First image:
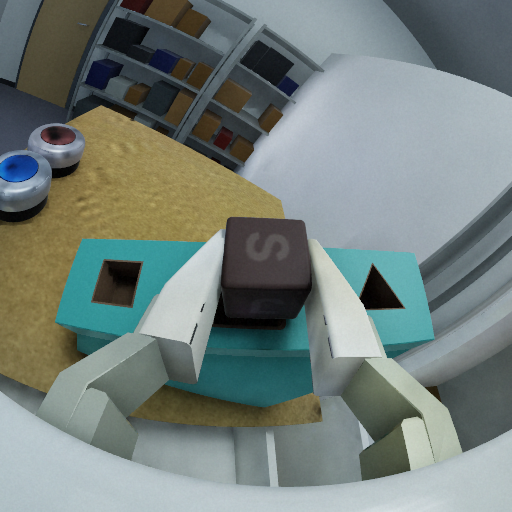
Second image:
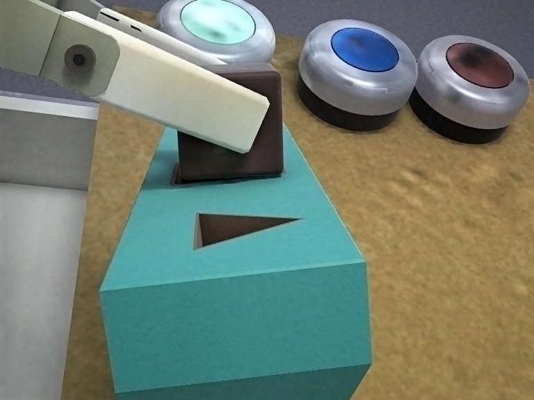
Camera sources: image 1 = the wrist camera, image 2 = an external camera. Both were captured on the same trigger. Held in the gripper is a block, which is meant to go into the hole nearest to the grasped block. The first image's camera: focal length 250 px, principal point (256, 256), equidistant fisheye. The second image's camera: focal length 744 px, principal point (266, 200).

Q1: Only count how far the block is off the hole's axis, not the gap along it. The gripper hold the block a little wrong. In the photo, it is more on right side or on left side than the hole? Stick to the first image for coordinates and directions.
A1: Right side
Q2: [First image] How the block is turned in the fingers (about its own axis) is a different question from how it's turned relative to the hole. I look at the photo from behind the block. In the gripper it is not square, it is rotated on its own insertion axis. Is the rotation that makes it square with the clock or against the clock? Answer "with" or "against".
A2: with
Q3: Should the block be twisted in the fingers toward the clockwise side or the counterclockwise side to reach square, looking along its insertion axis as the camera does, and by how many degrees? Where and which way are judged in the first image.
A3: the clockwise side, 5 degrees
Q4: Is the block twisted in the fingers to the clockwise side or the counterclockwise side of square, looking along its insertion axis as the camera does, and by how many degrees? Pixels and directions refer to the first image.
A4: the counterclockwise side, 5 degrees
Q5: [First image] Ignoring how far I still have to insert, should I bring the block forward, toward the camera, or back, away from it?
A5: I should bring it forward.
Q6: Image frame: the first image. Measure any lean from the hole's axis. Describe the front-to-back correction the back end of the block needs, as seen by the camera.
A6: Leaning toward the camera
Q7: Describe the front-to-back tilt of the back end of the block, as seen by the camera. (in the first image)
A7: Leaning away from the camera
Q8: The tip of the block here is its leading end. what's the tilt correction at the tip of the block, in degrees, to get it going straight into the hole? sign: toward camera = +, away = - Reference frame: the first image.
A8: -3°
